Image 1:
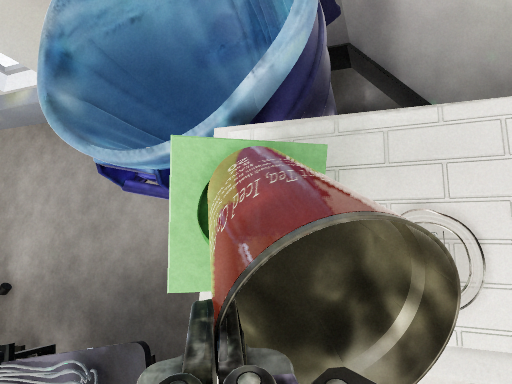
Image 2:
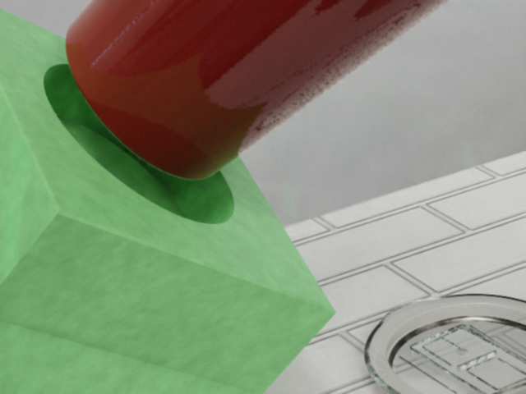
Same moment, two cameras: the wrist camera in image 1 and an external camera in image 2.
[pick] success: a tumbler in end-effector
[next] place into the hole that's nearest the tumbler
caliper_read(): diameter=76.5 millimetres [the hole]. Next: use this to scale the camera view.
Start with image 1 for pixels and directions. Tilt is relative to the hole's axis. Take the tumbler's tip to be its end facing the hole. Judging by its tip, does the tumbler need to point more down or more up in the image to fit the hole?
down
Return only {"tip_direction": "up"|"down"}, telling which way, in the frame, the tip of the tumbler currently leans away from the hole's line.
{"tip_direction": "up"}
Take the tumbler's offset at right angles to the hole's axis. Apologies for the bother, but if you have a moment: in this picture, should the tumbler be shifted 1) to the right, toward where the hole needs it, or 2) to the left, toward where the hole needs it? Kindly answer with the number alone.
2
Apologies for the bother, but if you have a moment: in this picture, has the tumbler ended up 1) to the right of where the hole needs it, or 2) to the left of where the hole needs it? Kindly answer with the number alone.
1
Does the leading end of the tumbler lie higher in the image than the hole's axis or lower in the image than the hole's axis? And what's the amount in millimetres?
Higher, 16.2 mm
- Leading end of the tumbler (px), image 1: (255, 192)
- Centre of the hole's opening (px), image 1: (249, 213)
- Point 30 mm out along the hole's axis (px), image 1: (257, 222)
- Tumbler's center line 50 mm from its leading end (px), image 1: (273, 221)
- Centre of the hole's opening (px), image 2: (141, 142)
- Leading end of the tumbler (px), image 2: (143, 98)
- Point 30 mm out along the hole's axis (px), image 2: (196, 73)
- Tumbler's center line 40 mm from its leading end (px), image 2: (225, 23)
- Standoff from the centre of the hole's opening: 7.3 mm
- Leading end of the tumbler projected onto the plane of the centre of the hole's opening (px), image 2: (130, 114)
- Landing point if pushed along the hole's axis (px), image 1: (253, 191)
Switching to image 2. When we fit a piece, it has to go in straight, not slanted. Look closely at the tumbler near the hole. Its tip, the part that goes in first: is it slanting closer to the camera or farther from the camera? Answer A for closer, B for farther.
B
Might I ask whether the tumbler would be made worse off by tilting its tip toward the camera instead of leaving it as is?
No
